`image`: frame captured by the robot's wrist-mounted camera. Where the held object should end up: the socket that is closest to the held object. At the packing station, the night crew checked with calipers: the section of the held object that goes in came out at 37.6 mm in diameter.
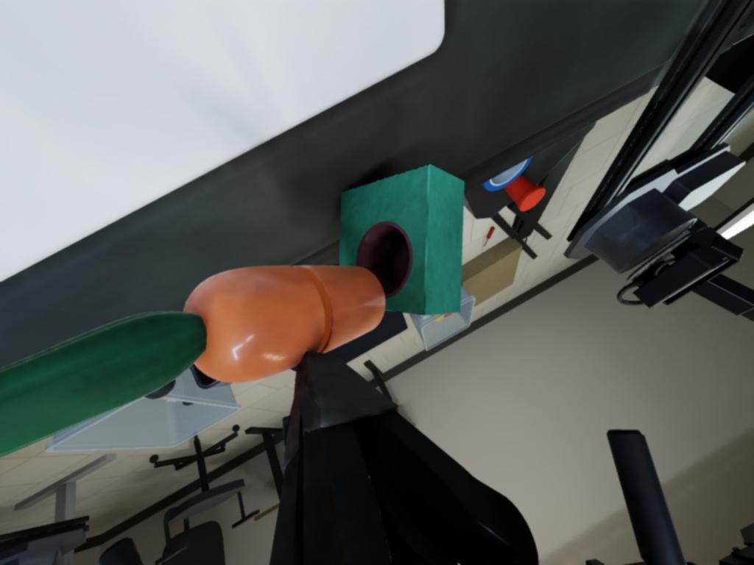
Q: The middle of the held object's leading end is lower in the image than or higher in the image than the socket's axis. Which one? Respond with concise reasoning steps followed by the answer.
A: Leading end at (357, 299), socket at (381, 260)
Gap along the axis ≈ 18.7 mm
Pushed straight in, it lands at (383, 299)
Its miss has a component of 38.8 px down in the image
Scale that way ≈ 1.82 px/mm
Offset = 38.8 / 1.82 = 21.3 mm
Answer: lower
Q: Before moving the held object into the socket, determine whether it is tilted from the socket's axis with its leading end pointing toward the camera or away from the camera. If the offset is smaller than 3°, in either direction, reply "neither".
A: away
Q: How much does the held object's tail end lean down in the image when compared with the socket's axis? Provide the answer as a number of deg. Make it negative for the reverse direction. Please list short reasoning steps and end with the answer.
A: Leading end at (357, 299)
50 mm back along its center line: (272, 318)
If it were straight, that would be at (260, 301)
The difference has a component of 14.7 px down in the image
At about 2.63 px/mm, that's 14.7 / 2.63 = 5.6 mm
Its tail end leans asin(5.6 / 50) = 6° that way, so its leading end points up in the image
Answer: +6
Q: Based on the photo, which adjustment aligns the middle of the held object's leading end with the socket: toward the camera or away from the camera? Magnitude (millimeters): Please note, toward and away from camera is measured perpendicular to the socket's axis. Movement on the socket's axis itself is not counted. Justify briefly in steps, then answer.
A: Leading end at (357, 299), socket at (381, 260)
Gap along the axis ≈ 18.7 mm
Pushed straight in, it lands at (383, 299)
Its miss has a component of 3.7 px toward the camera
Scale that way ≈ 1.3 px/mm
Offset = 3.7 / 1.3 = 2.8 mm
Answer: away, 2.8 mm
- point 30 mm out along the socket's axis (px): (338, 255)
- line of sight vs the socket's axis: 45°
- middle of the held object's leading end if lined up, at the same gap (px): (355, 257)
